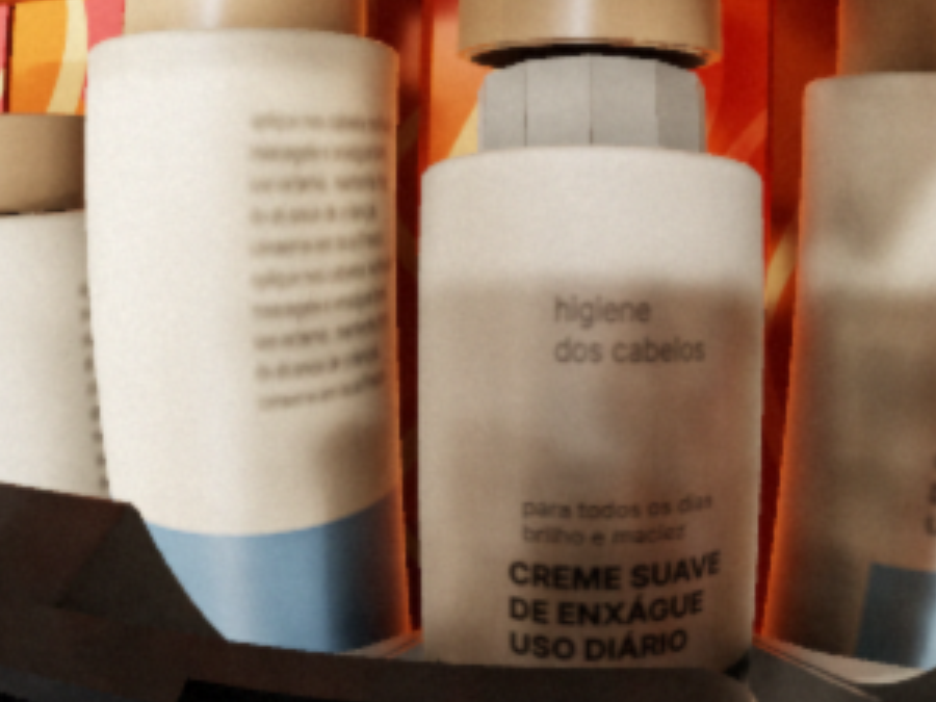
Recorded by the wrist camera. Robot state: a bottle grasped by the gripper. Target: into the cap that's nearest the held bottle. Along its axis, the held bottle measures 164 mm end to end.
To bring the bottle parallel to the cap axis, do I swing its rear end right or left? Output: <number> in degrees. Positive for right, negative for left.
0

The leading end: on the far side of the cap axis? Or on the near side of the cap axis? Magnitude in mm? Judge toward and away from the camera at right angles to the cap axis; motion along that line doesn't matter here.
Unclear from this view: somewhere between 1 mm to the near side and 17 mm to the far side. I'd look again from closer, or from another side.

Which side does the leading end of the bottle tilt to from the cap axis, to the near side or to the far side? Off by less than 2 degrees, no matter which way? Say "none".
Far side

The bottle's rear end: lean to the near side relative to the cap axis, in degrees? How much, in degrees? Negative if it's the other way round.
10

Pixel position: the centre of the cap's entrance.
(589, 61)

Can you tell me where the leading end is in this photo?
(591, 88)

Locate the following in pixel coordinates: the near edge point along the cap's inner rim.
(589, 44)

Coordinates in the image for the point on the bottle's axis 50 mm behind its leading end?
(589, 377)

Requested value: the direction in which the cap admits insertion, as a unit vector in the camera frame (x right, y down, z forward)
[0.01, -0.99, -0.10]

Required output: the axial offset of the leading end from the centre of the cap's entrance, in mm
5 mm

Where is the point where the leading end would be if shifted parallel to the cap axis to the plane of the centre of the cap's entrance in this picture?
(592, 63)
